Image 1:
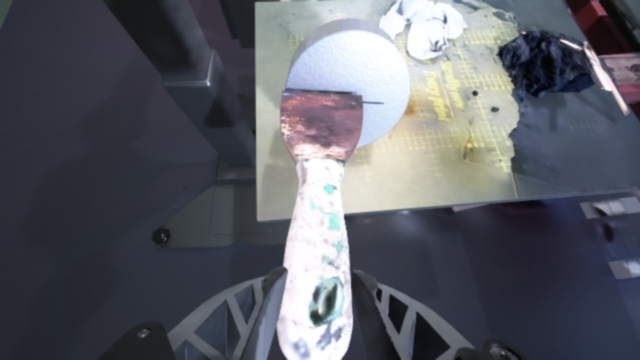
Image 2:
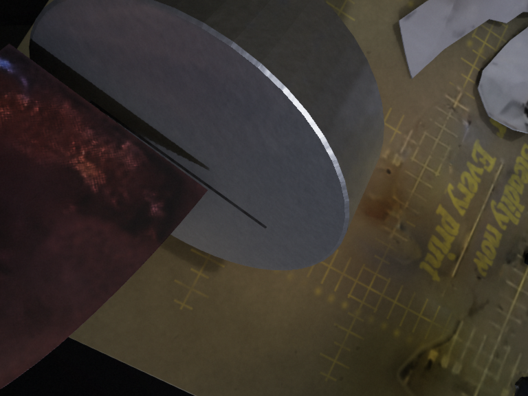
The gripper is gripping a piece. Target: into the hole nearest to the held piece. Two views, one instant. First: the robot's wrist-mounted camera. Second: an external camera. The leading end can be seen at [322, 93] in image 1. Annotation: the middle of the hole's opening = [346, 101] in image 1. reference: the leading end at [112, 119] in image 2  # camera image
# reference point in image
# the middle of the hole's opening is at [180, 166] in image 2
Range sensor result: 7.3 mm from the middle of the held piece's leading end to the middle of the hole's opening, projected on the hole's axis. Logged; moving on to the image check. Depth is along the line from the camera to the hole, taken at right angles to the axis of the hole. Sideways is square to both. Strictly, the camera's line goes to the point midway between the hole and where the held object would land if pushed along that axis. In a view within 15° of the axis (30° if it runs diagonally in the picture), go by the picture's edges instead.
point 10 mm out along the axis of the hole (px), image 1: [347, 106]
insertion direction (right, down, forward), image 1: [0.01, -0.74, 0.68]
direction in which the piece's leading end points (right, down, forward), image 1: [0.02, -0.74, 0.67]
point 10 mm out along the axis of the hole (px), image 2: [166, 185]
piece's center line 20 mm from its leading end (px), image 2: [71, 159]
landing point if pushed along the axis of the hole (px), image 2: [125, 106]
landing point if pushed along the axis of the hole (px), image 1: [322, 89]
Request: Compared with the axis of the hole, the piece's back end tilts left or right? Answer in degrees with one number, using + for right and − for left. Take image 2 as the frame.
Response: -1
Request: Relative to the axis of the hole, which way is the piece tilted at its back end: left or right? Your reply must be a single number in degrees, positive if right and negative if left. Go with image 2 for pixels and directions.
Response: -1
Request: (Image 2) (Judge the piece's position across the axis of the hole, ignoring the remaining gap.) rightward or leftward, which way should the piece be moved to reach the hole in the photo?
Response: rightward
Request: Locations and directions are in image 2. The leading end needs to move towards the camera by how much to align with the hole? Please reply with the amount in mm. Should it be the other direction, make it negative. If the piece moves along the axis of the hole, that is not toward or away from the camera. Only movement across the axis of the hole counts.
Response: -7
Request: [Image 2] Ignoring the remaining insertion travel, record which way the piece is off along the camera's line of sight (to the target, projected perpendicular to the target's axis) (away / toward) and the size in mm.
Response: Toward, 7 mm
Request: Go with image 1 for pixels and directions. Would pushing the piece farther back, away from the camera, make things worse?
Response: No
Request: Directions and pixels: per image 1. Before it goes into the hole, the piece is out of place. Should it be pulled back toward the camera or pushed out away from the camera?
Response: Pushed out
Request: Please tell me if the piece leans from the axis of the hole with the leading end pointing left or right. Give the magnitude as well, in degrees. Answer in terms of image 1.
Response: 1° right
